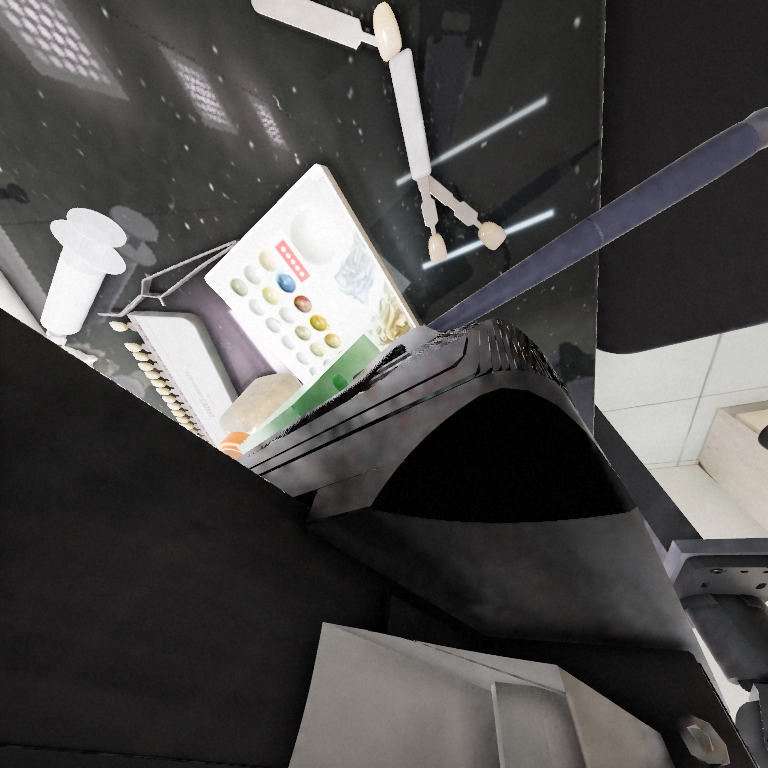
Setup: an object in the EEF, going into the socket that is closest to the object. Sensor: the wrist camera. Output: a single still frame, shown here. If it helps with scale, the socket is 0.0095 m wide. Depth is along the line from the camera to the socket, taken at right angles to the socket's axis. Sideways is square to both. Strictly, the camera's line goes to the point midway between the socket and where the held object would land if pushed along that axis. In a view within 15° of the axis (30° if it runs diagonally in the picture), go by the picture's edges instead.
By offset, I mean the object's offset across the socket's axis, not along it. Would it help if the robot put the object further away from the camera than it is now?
No

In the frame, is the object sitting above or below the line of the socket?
Below

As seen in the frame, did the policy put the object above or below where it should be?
Below

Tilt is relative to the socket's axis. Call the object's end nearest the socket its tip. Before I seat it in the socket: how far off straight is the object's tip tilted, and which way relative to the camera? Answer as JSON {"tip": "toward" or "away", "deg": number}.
{"tip": "toward", "deg": 3}

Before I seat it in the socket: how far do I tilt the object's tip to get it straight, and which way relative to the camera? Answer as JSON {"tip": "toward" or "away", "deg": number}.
{"tip": "away", "deg": 3}

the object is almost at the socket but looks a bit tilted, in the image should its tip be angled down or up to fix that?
its tip should be angled down.

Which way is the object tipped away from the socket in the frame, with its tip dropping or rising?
rising

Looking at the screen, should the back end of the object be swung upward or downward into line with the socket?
upward
